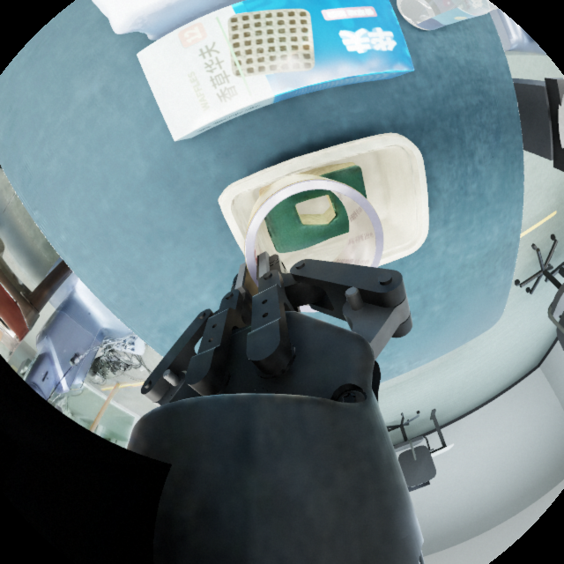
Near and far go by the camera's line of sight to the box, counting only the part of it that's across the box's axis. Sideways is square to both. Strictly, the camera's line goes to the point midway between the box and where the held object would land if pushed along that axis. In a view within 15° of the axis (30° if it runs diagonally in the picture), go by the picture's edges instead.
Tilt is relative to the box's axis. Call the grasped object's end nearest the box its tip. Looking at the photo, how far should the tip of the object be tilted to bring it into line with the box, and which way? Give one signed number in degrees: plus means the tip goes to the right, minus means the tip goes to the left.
5°
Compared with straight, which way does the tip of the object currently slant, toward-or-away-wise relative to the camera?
Away from the camera
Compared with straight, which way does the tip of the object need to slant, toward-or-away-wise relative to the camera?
Toward the camera
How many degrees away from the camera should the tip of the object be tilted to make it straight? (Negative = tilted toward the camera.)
-7°
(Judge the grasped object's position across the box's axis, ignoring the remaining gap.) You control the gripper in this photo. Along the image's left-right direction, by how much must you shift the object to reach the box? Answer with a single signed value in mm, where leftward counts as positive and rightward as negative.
-30.3 mm
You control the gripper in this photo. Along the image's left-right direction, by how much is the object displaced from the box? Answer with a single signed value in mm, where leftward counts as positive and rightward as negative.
+30.3 mm
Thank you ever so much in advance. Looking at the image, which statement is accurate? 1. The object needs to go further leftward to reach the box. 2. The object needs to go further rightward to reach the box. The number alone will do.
2
